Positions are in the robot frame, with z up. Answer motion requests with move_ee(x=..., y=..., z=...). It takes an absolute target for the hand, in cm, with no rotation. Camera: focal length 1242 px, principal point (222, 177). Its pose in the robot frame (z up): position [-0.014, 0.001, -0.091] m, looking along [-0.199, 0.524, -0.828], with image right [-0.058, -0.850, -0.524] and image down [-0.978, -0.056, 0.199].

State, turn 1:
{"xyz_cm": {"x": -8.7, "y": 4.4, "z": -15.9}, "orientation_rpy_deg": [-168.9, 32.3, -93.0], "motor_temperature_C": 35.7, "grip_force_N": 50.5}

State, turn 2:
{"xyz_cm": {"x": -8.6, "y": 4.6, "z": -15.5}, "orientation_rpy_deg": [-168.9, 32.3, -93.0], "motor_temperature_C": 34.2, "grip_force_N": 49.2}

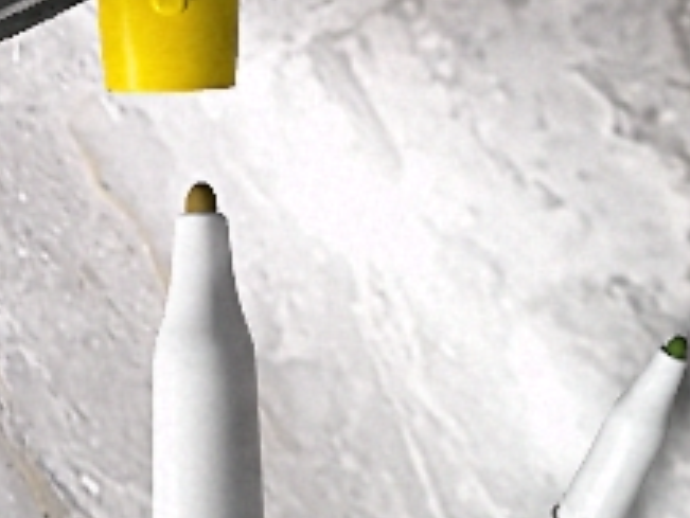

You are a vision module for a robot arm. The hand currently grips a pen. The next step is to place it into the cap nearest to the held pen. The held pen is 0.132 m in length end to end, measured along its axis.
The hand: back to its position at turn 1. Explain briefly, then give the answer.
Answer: Now at {"x": -8.6, "y": 4.6, "z": -15.5}
Move by {"x": -0.1, "y": -0.2, "z": -0.4}
x: -8.6 - 0.1 = -8.7
y: 4.6 - 0.2 = 4.4
z: -15.5 - 0.4 = -15.9
Answer: move_ee(x=-8.7, y=4.4, z=-15.9)
